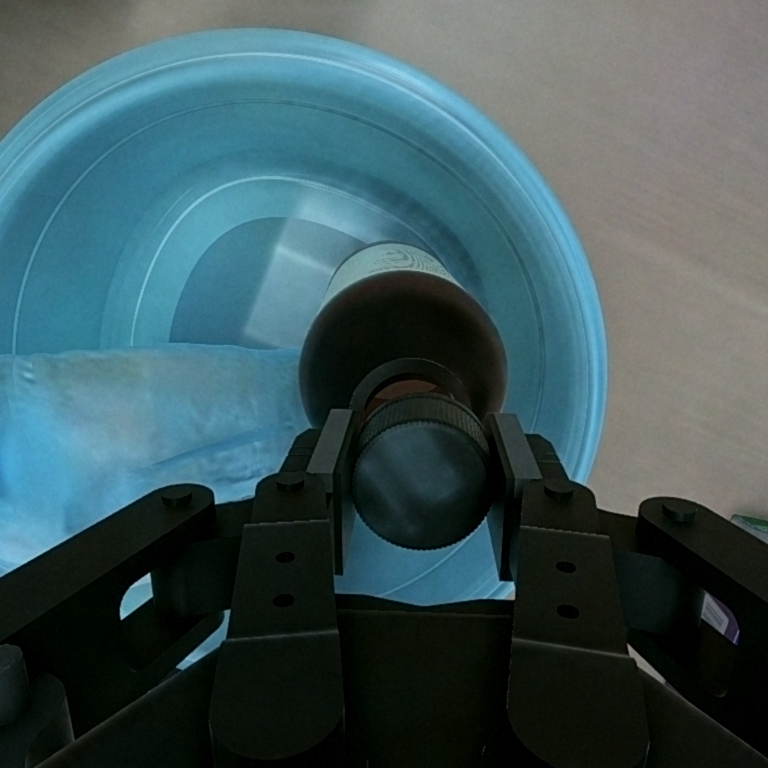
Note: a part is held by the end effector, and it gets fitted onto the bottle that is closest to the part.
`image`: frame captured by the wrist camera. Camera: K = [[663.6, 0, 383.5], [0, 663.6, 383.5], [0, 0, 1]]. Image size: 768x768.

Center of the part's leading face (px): (422, 455)
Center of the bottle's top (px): (410, 418)
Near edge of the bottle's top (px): (400, 359)
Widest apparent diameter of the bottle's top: 124 px
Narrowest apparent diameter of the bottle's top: 116 px
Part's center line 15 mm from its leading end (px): (422, 483)
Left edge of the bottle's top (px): (348, 428)
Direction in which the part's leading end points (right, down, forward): [0.06, -0.29, 0.96]
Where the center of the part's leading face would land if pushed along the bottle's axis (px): (416, 424)
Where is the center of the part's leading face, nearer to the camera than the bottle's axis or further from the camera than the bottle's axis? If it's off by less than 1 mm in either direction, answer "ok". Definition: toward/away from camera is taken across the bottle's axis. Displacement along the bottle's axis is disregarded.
Further
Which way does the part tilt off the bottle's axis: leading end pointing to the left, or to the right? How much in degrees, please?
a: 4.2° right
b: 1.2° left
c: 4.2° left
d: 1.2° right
a
